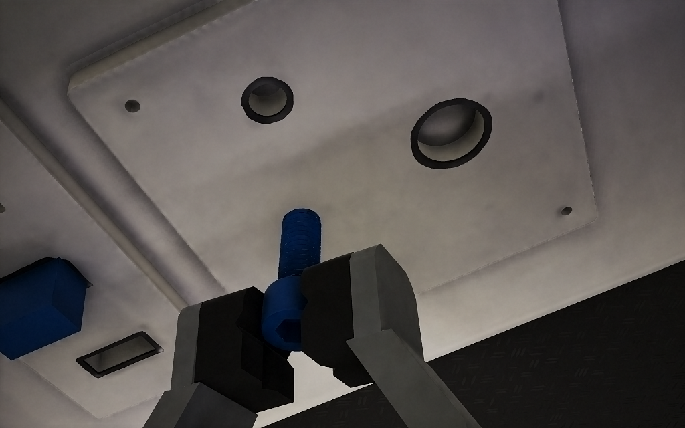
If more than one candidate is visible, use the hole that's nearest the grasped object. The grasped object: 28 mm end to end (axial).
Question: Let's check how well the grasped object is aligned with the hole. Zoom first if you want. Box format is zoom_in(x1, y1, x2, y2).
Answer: zoom_in(120, 30, 440, 350)
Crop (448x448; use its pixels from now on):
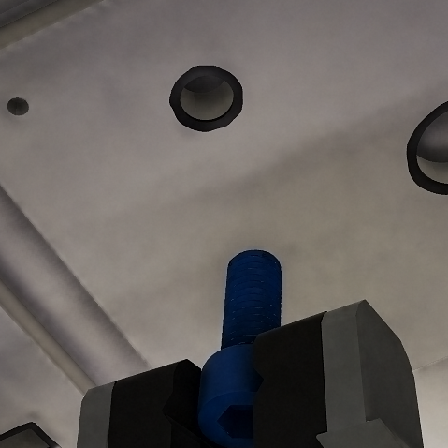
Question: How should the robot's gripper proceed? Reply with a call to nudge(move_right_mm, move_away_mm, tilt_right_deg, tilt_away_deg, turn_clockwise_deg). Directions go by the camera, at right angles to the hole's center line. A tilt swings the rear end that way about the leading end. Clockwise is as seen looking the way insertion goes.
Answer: nudge(-2.0, -8.6, 10, -1, 0)
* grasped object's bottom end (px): (254, 269)
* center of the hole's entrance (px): (207, 99)
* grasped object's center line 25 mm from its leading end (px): (247, 403)
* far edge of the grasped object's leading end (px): (258, 288)
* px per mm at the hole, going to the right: 5.9
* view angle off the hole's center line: 32°
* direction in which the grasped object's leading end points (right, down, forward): [-0.01, -0.69, 0.73]
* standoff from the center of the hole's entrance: 35.0 mm
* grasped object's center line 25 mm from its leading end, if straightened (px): (281, 396)
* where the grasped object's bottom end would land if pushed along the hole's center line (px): (227, 138)
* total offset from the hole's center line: 8.8 mm
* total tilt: 10°
